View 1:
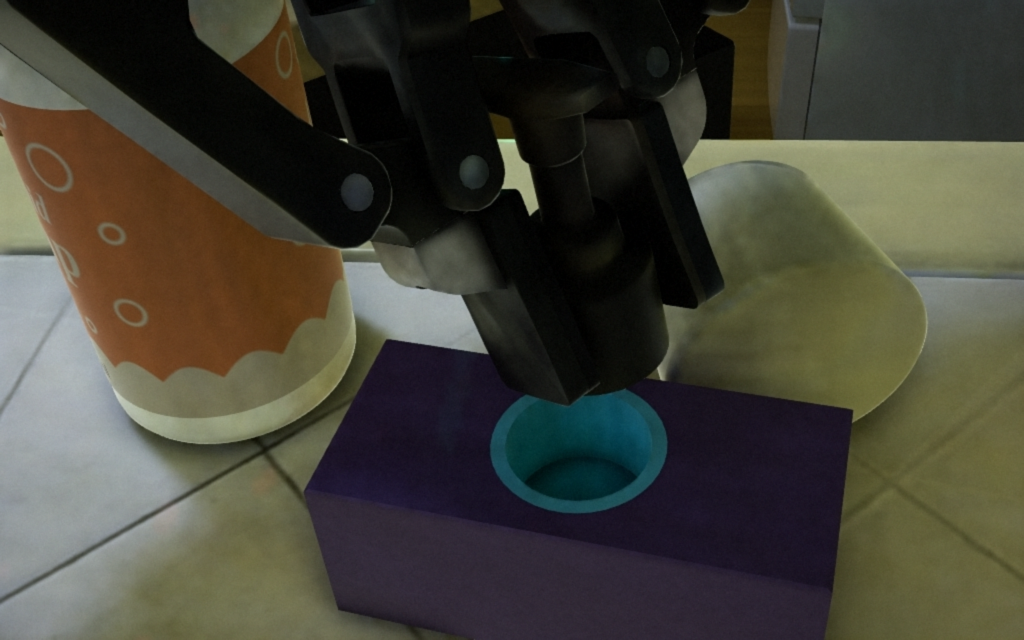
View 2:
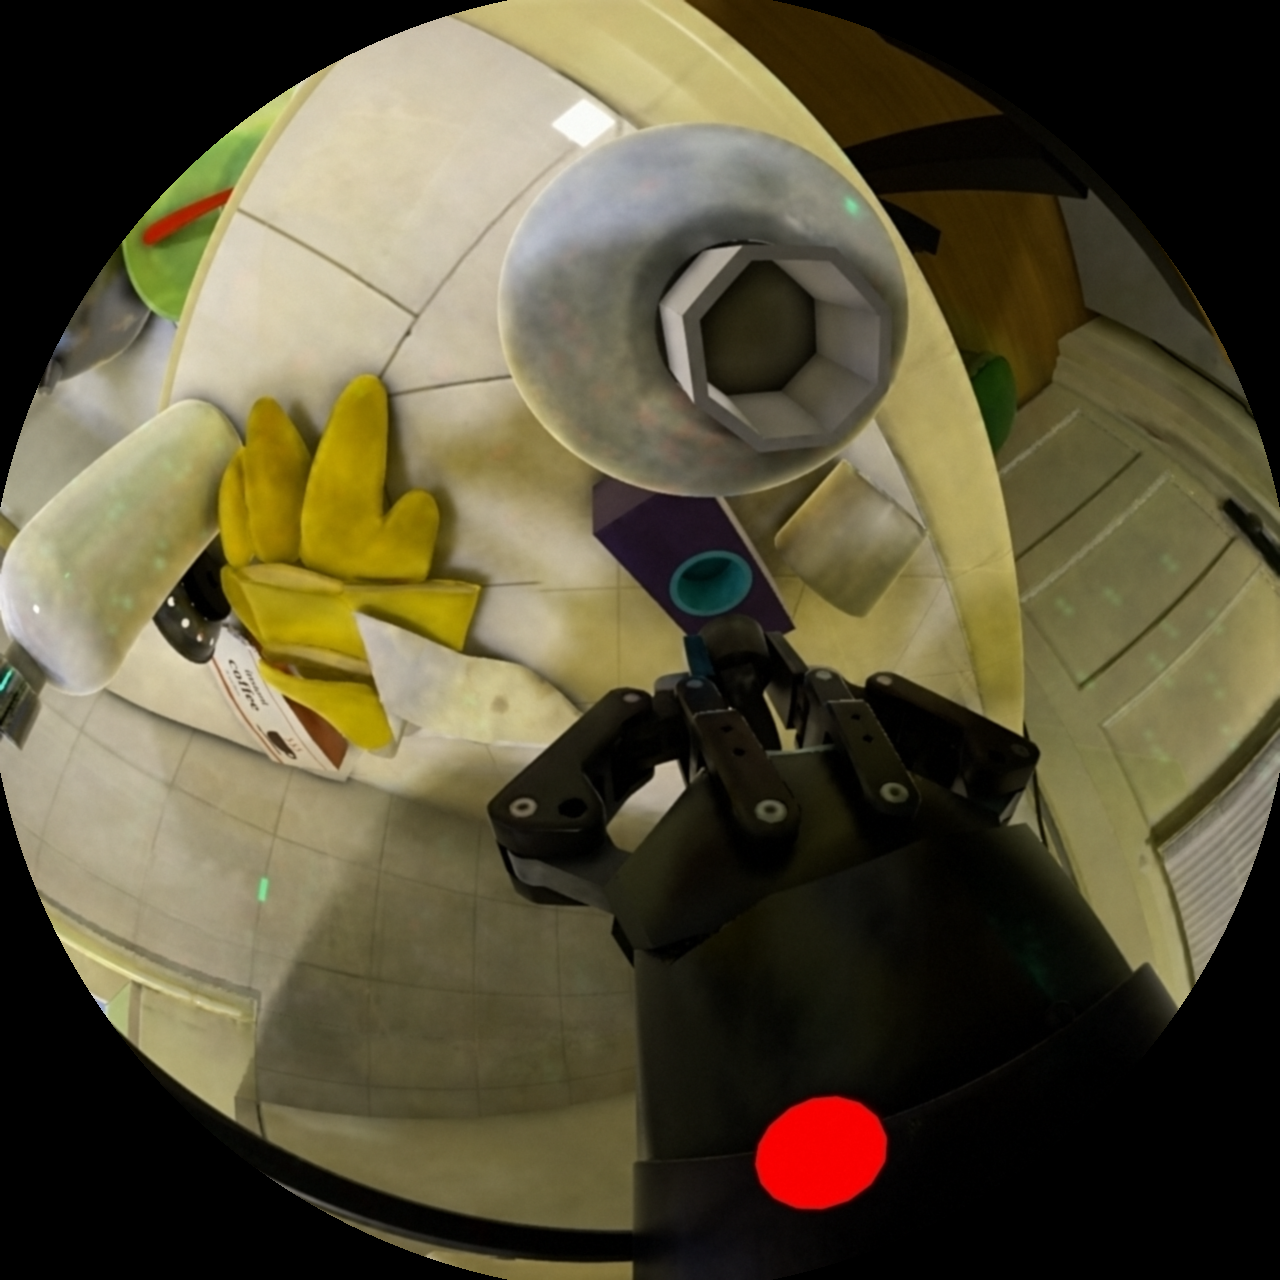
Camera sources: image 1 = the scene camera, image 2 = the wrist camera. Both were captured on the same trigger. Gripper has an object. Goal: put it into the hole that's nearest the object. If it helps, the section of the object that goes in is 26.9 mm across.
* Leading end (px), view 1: (597,348)
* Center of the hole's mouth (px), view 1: (578,443)
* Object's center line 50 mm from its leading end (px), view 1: (552,109)
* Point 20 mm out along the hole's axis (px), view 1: (574,371)
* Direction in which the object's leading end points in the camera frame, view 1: [0.18, 0.77, 0.61]
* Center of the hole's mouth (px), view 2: (711,585)
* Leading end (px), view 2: (729,640)
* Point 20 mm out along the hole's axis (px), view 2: (721,617)
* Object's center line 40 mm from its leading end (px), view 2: (750,719)
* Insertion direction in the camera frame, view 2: [-0.09, -0.72, 0.68]
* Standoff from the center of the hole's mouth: 28.1 mm
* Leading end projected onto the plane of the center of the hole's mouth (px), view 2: (714,593)
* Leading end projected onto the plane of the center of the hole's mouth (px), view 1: (600,450)
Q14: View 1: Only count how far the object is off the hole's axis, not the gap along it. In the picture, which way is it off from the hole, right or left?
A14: right
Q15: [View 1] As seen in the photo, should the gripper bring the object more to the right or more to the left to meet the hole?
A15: It should bring it more to the left.
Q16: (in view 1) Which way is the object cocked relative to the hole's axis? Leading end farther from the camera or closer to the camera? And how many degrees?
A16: Closer, 2.8°
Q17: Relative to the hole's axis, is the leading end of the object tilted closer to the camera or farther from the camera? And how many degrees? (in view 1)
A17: Closer, 2.8°
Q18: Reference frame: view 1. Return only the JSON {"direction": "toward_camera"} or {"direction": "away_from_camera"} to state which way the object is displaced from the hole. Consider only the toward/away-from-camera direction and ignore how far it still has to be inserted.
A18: {"direction": "toward_camera"}
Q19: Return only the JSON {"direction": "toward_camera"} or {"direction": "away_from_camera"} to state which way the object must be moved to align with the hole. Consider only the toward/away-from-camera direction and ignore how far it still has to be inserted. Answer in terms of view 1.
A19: {"direction": "away_from_camera"}
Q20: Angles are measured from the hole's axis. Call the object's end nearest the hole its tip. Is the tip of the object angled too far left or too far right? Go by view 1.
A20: Too far right
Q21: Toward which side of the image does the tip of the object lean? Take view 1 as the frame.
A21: Right
